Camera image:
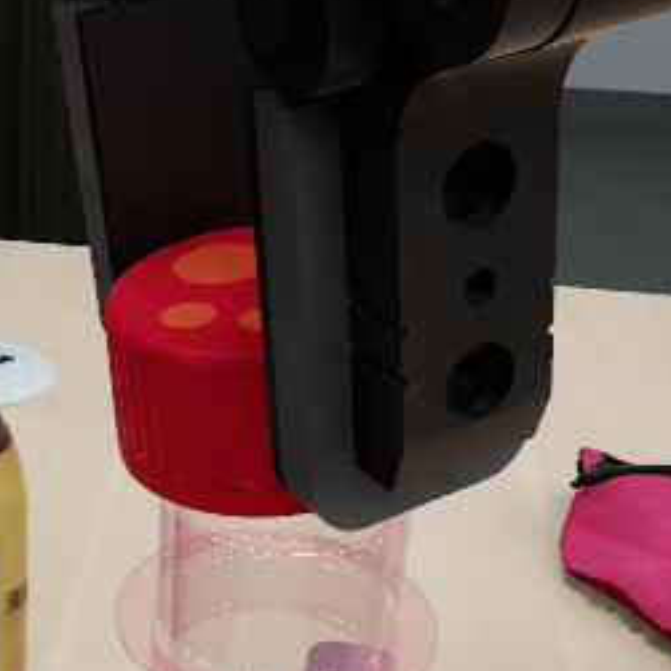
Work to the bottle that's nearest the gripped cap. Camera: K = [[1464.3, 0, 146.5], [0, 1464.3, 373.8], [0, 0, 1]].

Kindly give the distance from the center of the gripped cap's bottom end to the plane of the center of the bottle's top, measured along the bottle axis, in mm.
6.6 mm
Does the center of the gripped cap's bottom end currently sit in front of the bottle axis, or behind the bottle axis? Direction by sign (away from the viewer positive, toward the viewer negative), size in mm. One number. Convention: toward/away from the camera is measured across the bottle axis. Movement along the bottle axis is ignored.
-1.2
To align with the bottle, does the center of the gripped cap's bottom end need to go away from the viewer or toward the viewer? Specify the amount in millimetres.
away, 1.2 mm
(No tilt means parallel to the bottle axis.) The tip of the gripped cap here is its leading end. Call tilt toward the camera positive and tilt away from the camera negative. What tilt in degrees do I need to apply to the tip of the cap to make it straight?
+5°
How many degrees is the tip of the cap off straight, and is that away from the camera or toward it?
5°, away from the camera
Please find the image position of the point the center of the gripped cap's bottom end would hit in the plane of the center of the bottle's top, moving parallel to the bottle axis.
[265, 491]
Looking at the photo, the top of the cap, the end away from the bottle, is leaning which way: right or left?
left
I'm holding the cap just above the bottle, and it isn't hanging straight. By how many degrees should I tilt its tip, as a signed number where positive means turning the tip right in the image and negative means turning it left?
-8°
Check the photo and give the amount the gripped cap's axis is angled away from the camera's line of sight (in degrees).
59°
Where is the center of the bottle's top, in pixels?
[285, 487]
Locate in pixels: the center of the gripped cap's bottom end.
[270, 431]
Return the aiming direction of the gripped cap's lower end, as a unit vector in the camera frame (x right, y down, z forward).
[0.10, 0.87, 0.48]
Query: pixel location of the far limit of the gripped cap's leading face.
[277, 358]
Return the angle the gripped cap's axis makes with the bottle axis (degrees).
10°
